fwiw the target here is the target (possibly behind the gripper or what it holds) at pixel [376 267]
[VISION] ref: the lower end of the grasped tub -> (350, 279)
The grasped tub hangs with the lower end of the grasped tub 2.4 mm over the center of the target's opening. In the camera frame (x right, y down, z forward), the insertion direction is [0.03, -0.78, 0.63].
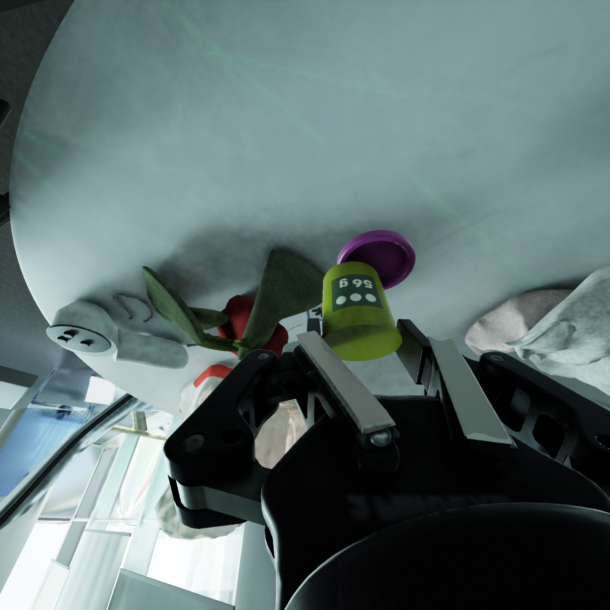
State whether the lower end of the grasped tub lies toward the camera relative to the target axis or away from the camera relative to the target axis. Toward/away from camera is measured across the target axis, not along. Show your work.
Leading end at (350, 279), target at (376, 267)
Gap along the axis ≈ 2.4 mm
Pushed straight in, it lands at (350, 277)
Its miss has a component of 5.5 px away from the camera
Scale that way ≈ 1.06 px/mm
Offset = 5.5 / 1.06 = 5.2 mm
Final answer: Away
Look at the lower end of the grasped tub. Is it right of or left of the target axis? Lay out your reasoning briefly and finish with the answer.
Leading end at (350, 279), target at (376, 267)
Gap along the axis ≈ 2.4 mm
Pushed straight in, it lands at (350, 277)
Its miss has a component of 27.0 px left
Scale that way ≈ 1.52 px/mm
Offset = 27.0 / 1.52 = 17.8 mm
Final answer: Left
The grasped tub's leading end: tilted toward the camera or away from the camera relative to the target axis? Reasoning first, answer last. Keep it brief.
If it were straight, the grasped tub would be seen about 46° from end-on
It's seen about 51° from end-on
Its back end leans 51 - 46 = 5° away from the camera, so its leading end points toward the camera
Final answer: Toward
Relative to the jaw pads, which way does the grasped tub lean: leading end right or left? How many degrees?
0 degrees
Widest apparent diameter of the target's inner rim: 67 px
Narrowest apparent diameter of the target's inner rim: 46 px
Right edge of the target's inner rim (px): (410, 261)
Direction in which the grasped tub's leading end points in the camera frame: [0.01, -0.82, 0.57]
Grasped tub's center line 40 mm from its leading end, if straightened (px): (355, 328)
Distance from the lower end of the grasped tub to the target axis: 18.5 mm
